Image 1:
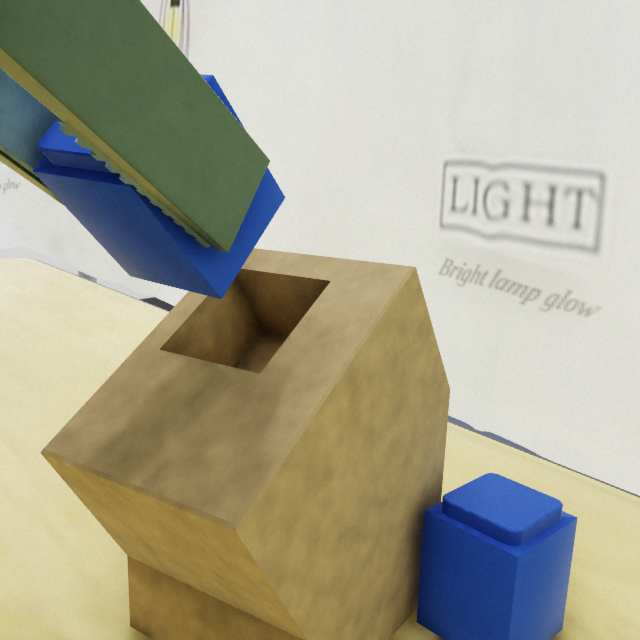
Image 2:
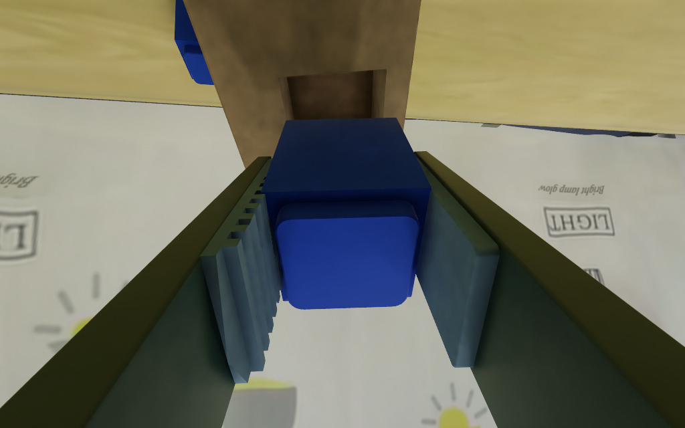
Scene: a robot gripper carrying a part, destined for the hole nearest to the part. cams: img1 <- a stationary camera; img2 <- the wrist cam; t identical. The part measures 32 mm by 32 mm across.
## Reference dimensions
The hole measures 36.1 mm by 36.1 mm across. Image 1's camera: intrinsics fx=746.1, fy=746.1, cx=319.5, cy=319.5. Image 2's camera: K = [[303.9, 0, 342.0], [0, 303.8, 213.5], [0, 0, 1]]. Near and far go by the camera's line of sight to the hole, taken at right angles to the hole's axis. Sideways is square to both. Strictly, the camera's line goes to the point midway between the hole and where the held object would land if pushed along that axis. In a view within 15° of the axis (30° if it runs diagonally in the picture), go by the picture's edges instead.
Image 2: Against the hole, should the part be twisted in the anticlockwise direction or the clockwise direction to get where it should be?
anticlockwise
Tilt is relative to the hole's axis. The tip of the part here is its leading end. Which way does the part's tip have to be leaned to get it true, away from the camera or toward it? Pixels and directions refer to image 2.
Toward
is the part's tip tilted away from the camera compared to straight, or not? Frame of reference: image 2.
yes
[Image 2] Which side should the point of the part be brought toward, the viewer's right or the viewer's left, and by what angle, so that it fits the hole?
The viewer's left, 2.0°
